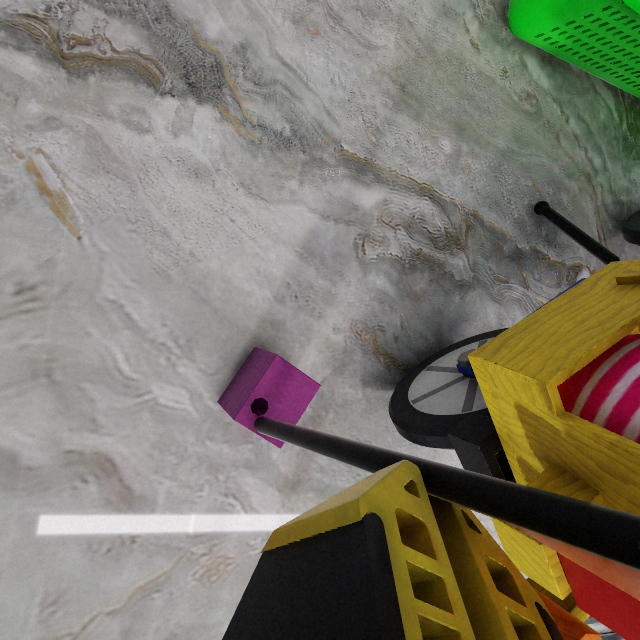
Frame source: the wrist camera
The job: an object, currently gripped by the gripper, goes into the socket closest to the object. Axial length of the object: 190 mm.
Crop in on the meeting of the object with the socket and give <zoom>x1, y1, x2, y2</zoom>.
<zoom>210, 370, 310, 470</zoom>
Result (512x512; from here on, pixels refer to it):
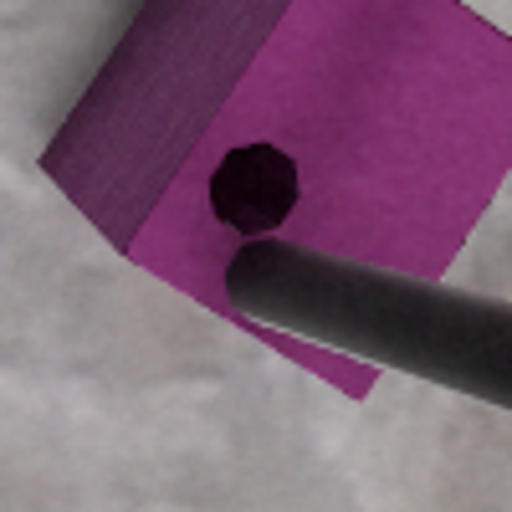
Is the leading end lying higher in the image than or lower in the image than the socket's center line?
Lower
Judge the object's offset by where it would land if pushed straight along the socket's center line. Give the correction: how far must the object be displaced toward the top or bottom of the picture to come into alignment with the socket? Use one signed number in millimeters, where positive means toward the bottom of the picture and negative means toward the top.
-8 mm
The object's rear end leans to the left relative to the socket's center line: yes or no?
No
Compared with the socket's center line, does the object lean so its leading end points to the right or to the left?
Left
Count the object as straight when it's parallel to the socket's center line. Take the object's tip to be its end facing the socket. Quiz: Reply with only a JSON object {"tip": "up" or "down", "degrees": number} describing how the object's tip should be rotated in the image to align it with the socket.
{"tip": "up", "degrees": 7}
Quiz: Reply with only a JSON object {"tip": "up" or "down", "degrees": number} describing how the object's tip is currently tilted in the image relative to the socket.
{"tip": "down", "degrees": 7}
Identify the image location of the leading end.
(256, 277)
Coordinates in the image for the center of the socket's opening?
(254, 188)
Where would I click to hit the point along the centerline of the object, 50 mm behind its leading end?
(456, 340)
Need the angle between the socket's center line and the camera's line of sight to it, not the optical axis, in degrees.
19°
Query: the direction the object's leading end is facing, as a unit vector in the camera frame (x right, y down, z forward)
[-0.45, 0.09, 0.89]
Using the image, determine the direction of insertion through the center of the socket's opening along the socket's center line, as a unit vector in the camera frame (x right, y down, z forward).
[-0.38, -0.03, 0.92]
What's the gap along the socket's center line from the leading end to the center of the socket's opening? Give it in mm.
3 mm
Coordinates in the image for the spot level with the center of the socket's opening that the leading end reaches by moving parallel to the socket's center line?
(248, 270)
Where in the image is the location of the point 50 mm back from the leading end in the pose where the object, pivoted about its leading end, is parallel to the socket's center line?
(414, 420)
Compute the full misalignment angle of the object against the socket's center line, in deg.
8°
